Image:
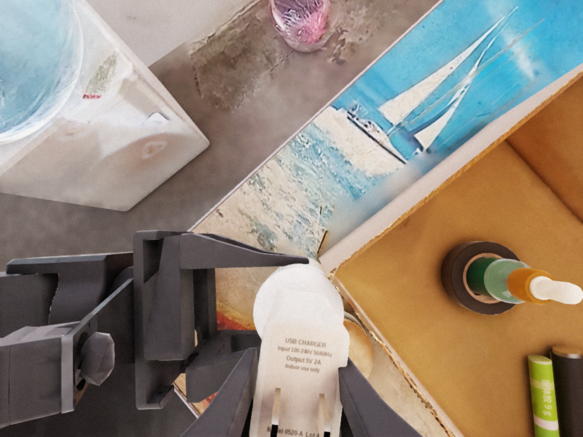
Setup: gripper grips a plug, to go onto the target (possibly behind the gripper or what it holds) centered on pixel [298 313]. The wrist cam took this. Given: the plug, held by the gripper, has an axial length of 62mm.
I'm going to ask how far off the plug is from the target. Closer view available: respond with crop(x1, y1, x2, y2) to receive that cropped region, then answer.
crop(190, 197, 430, 437)
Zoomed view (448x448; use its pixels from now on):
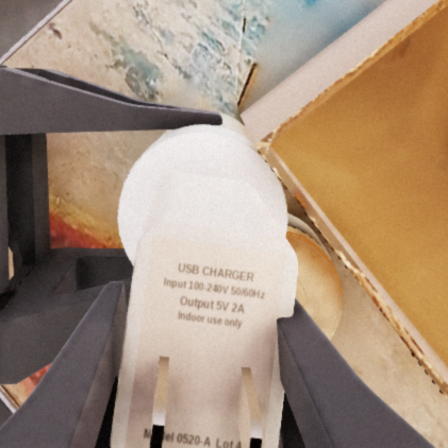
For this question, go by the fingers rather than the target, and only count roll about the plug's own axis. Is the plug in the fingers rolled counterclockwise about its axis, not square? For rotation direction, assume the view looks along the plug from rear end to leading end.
No
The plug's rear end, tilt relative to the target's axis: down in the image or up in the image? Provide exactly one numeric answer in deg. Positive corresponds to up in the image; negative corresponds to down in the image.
0
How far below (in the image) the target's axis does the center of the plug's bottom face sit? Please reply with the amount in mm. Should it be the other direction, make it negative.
+2.3
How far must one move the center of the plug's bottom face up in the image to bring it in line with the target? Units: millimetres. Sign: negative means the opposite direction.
+2.3
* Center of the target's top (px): [201, 217]
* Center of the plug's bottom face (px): [198, 255]
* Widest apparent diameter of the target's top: 173 px
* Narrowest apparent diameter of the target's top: 167 px
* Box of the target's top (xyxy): [119, 132, 286, 303]
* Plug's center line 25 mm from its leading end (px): [201, 296]
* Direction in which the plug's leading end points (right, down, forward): [-0.01, 0.08, 1.00]
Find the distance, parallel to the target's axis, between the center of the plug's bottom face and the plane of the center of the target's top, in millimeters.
Hard to tell from nearly end-on: probably 20 to 37 mm. A look from the side would settle it.
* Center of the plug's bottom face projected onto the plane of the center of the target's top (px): [200, 225]
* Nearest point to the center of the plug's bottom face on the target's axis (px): [199, 246]
